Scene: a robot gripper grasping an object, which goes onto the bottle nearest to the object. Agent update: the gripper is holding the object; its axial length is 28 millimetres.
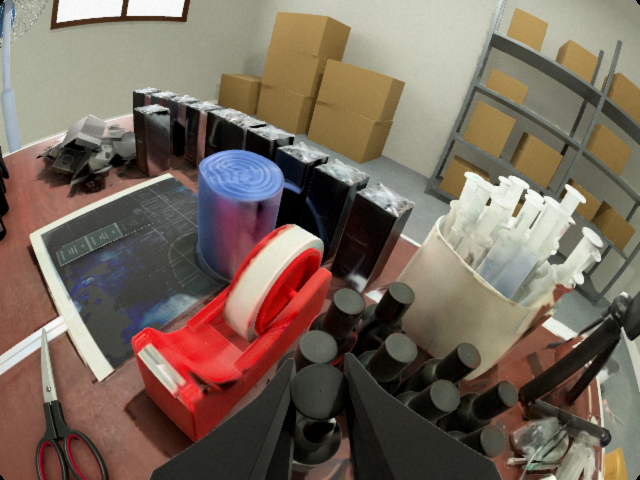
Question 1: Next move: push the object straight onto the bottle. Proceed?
No. Tilt the object's back end 14 degrees to the right and 13 degrees toward the top of the picture, pivoting on its leading end. Shift the object 5.1 mm to the right and 8.7 mm toward the bottom of the picture. Then guide it straight on.
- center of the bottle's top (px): [326, 422]
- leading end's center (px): [320, 399]
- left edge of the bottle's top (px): [316, 422]
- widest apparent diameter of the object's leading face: 48 px
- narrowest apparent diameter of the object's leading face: 45 px
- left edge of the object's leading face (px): [296, 397]
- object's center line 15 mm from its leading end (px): [320, 395]
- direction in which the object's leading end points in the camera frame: [0.00, 0.63, 0.78]
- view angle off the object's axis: 6 degrees
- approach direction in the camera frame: [-0.24, 0.77, 0.60]
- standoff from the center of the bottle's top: 9.6 mm
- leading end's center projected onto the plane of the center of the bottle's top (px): [315, 405]
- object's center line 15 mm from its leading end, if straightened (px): [329, 387]
